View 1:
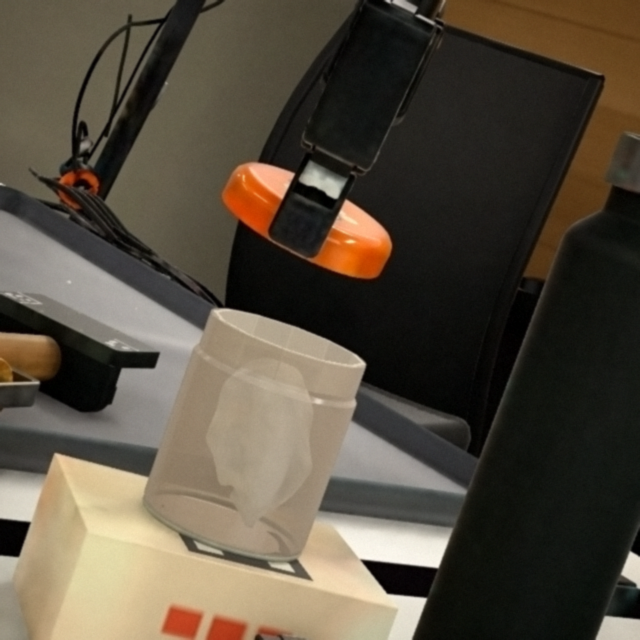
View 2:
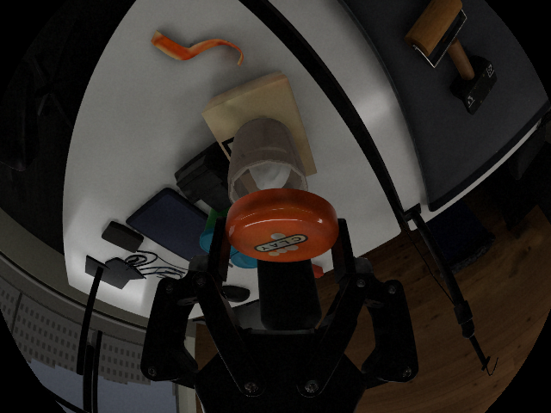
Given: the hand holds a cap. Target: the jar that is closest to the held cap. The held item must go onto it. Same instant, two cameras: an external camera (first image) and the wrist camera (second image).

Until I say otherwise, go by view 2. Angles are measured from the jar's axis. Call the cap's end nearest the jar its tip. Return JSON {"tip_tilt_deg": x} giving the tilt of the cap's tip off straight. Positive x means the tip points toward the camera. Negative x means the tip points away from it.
{"tip_tilt_deg": 8}
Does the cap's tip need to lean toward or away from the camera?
It needs to lean away from the camera.
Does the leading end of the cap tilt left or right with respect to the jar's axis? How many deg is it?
8° right
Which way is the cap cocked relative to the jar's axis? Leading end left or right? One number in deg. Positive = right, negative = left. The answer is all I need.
+8
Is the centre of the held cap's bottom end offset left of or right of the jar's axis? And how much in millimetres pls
7 mm right
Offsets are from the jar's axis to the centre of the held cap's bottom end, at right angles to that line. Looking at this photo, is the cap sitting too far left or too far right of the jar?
It's sitting too far right.
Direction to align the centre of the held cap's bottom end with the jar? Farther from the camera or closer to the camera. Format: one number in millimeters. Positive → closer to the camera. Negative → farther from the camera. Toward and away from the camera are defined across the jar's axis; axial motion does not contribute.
-9
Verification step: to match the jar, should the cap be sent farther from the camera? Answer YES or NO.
YES
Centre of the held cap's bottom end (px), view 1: (300, 234)
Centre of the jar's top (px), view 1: (289, 337)
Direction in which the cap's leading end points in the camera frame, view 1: [-0.45, 0.85, 0.26]
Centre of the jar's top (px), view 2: (268, 194)
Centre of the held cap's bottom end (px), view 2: (282, 223)
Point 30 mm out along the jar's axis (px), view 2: (271, 221)
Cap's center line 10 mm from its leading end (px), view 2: (281, 236)
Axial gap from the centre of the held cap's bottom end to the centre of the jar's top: 41 mm
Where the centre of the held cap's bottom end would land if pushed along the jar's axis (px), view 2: (276, 184)
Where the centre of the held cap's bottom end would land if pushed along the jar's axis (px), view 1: (268, 327)
